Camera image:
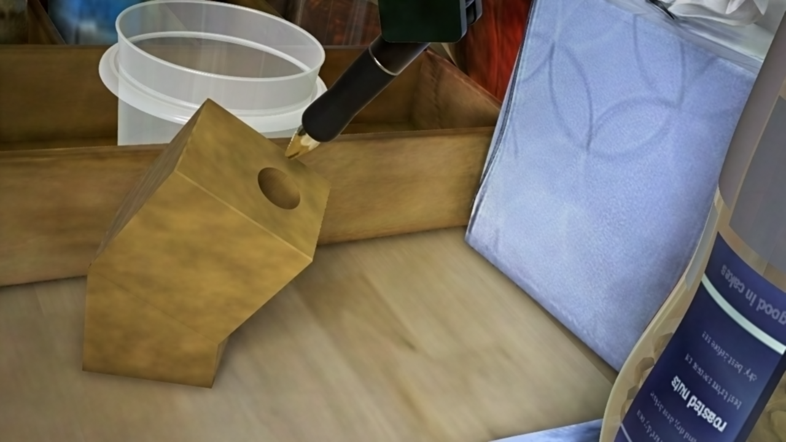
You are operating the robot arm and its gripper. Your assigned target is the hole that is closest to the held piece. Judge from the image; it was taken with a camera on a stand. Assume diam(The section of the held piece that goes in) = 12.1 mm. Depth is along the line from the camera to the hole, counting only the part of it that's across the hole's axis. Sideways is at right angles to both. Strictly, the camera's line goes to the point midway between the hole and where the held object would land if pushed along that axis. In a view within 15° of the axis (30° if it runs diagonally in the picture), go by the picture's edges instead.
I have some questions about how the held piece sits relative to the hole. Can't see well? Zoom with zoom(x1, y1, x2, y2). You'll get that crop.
zoom(160, 30, 390, 260)
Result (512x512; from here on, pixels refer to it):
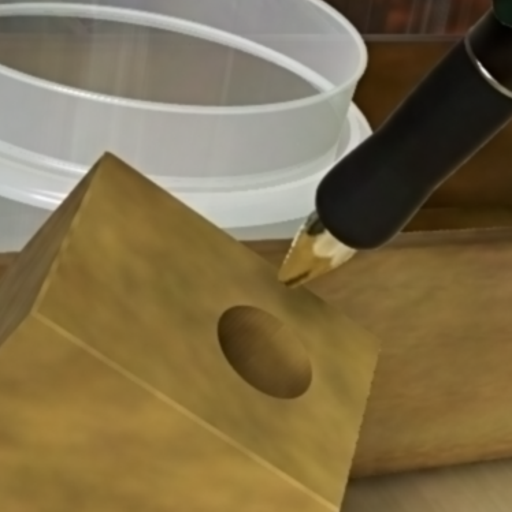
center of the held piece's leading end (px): (285, 281)
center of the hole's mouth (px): (265, 351)
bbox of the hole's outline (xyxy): [217, 305, 311, 398]
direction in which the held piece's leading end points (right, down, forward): [-0.64, 0.54, 0.55]
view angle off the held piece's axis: 55°
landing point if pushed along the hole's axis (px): (240, 326)
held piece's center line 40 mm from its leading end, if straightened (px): (468, 95)
